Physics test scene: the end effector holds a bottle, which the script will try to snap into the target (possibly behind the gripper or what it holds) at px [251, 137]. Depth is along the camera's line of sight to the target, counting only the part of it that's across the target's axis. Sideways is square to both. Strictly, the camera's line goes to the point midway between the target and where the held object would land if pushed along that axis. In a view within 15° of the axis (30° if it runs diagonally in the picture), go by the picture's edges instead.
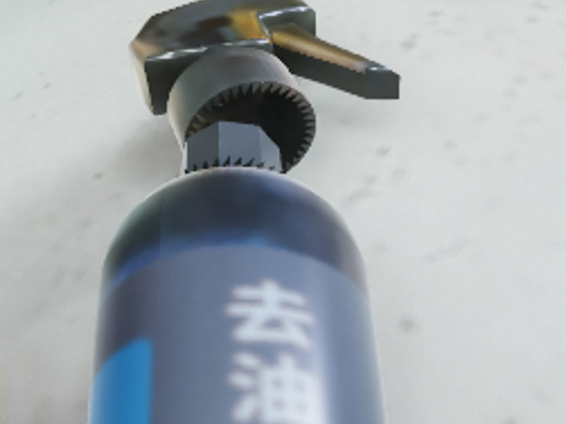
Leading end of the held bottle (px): (230, 156)
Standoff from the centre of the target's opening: 5.0 mm
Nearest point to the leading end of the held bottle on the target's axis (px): (258, 150)
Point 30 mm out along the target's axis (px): (295, 224)
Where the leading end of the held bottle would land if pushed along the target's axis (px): (223, 143)
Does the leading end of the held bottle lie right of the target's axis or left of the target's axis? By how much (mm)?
Left, 5.9 mm
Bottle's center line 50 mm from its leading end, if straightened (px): (307, 324)
